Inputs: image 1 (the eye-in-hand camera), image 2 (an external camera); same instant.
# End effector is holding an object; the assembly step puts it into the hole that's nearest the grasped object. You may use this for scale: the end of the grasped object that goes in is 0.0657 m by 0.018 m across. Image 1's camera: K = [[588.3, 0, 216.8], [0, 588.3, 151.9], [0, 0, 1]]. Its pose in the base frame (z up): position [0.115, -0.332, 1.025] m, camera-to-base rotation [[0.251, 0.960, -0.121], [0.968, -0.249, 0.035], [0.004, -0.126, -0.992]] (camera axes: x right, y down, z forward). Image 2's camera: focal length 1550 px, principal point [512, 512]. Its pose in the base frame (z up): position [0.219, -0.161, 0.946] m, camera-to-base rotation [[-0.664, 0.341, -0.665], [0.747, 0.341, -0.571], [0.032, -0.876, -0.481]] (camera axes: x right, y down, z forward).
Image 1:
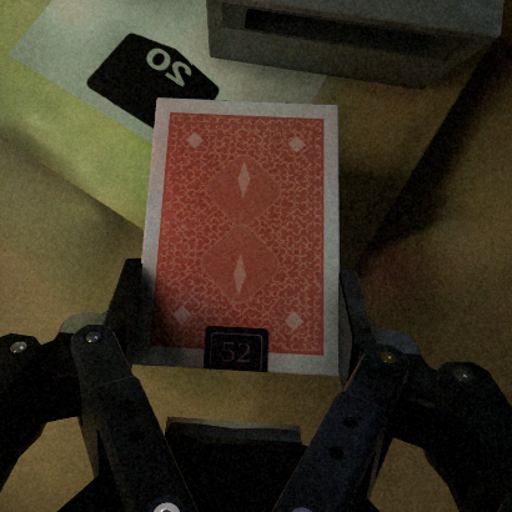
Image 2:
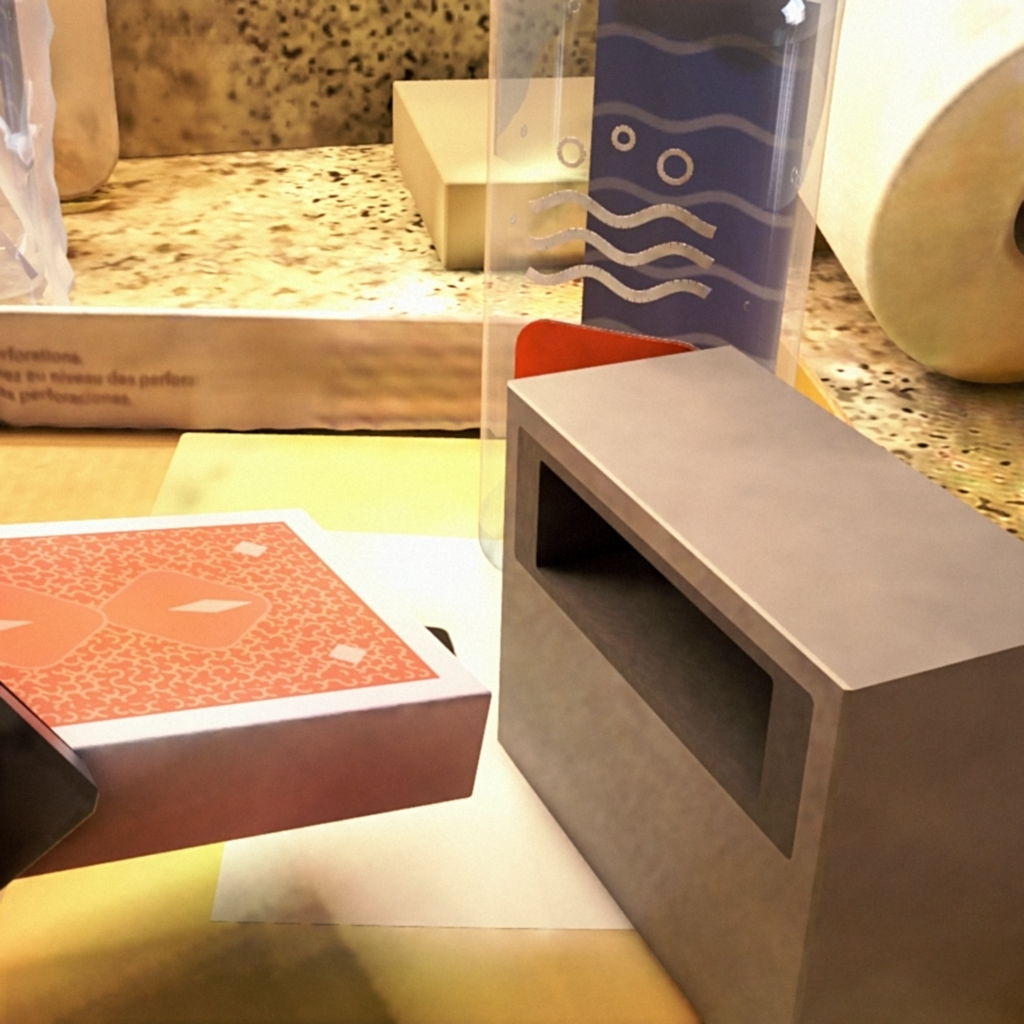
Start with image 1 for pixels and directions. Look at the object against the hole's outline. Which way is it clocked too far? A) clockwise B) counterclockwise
B
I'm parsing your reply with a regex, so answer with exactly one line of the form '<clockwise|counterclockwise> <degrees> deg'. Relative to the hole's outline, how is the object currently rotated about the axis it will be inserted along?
counterclockwise 2 deg
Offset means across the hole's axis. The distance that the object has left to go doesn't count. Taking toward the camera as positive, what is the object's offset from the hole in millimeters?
-11.7 mm
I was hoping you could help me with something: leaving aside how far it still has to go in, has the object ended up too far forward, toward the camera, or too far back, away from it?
back
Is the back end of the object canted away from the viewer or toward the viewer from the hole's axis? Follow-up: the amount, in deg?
10° toward
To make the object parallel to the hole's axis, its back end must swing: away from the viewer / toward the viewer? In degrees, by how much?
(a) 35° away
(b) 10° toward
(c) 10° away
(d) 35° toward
c
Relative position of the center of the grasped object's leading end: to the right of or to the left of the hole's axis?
Left
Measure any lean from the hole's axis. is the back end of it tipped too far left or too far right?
right
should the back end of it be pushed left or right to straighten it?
left
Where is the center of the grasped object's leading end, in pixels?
[246, 109]
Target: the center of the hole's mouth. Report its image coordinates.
[340, 33]
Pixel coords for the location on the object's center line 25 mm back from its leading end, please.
[243, 173]
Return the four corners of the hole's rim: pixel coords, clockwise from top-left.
[246, 7], [447, 38], [426, 56], [244, 28]
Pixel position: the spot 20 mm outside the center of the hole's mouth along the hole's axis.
[332, 87]
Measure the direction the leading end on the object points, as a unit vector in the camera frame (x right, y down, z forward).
[0.05, -0.95, 0.31]
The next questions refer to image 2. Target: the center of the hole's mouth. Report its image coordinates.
[638, 615]
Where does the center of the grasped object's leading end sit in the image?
[381, 639]
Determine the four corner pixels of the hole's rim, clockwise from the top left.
[539, 456], [774, 679], [757, 809], [535, 566]
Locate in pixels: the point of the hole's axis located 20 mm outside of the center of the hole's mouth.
[514, 643]
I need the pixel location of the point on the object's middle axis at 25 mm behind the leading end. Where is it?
[233, 656]
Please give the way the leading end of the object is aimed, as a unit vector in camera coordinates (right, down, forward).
[0.84, -0.06, 0.54]
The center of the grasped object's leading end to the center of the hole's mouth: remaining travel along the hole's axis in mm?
29.7 mm
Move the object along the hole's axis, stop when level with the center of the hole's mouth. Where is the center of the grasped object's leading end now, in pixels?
[549, 602]
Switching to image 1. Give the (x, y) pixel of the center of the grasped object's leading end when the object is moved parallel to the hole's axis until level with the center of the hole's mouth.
[258, 33]
